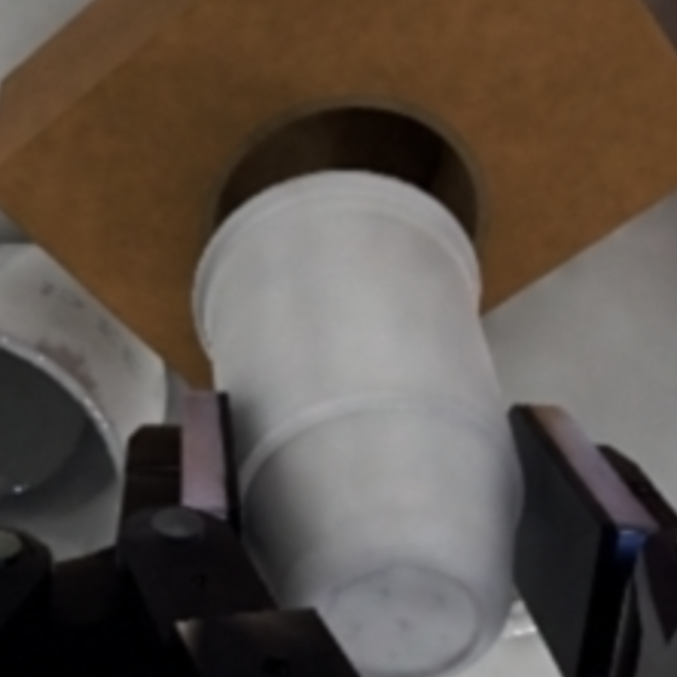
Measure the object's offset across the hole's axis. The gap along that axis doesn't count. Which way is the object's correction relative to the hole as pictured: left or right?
Right

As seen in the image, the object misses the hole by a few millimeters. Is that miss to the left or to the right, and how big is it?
To the left, 4.7 mm

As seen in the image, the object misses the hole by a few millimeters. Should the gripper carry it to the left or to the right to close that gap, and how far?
To the right, 4.7 mm

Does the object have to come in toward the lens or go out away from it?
out

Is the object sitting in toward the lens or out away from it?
in

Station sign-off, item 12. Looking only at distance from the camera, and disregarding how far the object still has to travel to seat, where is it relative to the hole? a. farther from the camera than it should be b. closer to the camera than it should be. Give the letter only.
b
